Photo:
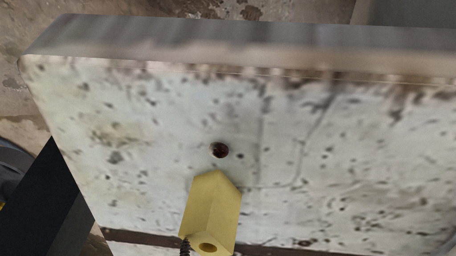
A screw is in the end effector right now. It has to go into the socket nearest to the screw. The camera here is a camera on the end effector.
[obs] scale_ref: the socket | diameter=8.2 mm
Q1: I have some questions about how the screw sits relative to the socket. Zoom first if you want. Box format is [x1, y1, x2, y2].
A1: [130, 146, 240, 256]
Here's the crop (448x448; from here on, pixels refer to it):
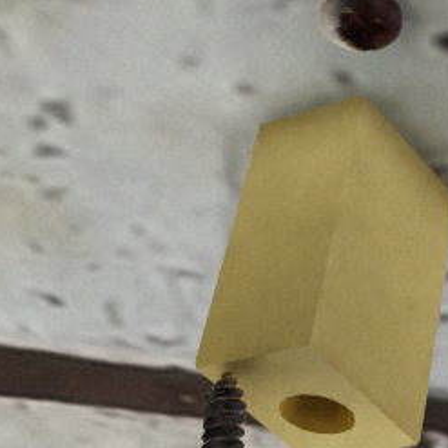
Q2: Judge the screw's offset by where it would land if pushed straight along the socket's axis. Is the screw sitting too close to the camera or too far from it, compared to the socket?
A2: Too close
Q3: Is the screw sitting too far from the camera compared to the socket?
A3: No
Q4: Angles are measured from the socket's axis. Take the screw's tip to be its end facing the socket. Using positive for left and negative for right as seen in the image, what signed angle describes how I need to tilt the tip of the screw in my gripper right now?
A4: -9°
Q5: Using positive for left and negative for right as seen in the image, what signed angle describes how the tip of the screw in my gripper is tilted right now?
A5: 9°
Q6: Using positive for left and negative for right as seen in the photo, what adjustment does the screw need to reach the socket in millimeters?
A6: -10.1 mm
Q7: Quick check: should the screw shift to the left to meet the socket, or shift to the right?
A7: It should shift to the right.
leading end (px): (226, 375)
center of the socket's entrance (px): (316, 414)
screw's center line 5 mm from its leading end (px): (223, 420)
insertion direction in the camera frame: [0.15, -0.70, 0.70]
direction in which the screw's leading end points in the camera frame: [-0.01, -0.71, 0.71]
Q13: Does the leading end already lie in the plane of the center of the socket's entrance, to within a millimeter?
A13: yes
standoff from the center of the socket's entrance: 0.4 mm
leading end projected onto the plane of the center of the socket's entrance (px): (227, 371)
